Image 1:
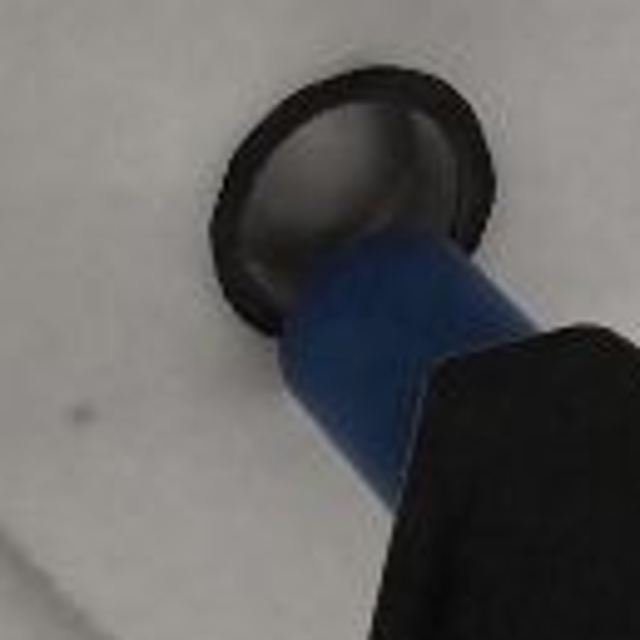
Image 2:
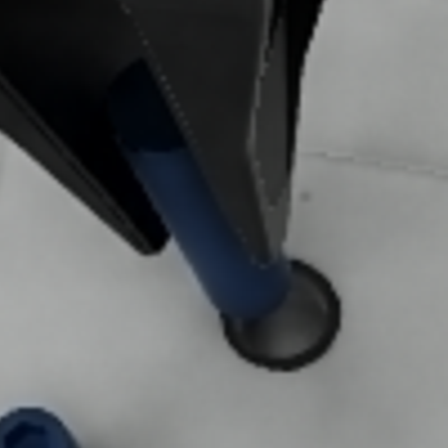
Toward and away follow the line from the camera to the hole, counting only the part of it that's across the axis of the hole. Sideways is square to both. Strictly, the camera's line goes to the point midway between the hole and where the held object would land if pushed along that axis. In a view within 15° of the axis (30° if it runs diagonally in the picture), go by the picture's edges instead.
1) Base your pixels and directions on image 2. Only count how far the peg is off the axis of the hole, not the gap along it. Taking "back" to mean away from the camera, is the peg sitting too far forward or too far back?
too far back
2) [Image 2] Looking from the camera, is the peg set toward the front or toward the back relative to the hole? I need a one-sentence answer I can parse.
It is set toward the back.
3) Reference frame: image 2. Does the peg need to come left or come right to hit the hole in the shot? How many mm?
Right, 3.9 mm
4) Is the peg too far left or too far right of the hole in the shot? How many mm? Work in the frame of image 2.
Left, 3.9 mm
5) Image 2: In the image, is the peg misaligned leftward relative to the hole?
Yes
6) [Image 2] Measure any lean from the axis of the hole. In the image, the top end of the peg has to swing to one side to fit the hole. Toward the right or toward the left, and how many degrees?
Toward the right, 4.2°
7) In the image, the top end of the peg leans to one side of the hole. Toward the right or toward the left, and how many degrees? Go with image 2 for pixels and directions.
Toward the left, 4.2°
